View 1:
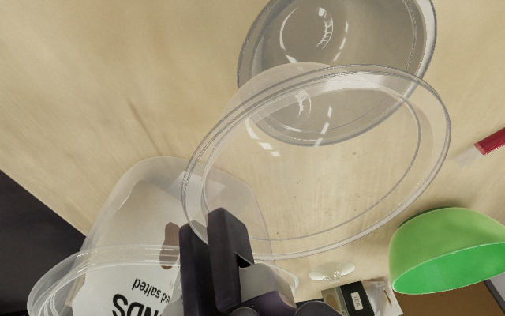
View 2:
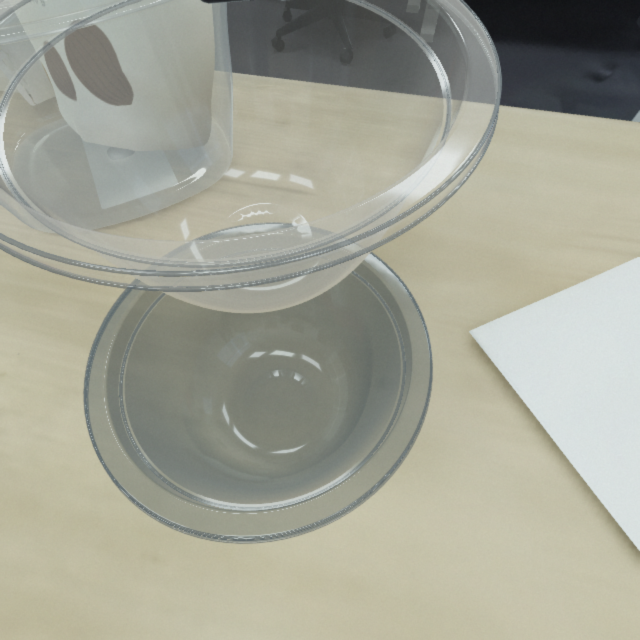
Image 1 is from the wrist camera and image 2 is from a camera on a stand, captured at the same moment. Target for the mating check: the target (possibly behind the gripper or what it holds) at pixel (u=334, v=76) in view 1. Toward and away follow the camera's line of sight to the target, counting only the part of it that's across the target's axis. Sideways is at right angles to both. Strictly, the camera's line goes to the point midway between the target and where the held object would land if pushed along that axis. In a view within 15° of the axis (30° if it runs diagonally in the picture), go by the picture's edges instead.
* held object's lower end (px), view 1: [280, 112]
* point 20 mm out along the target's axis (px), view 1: [348, 100]
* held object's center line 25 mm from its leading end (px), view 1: [295, 144]
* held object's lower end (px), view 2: [263, 241]
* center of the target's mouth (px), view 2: [261, 342]
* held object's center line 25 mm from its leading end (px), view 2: [249, 176]
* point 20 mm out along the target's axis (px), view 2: [249, 302]
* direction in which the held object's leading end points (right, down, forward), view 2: [0.00, 0.44, 0.90]
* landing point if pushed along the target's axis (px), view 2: [267, 259]
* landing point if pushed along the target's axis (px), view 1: [277, 102]
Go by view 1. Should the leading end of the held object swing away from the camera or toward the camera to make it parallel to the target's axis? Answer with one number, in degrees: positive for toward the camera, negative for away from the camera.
0
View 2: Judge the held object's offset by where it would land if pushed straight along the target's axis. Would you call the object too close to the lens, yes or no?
No
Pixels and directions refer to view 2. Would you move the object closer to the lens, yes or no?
Yes
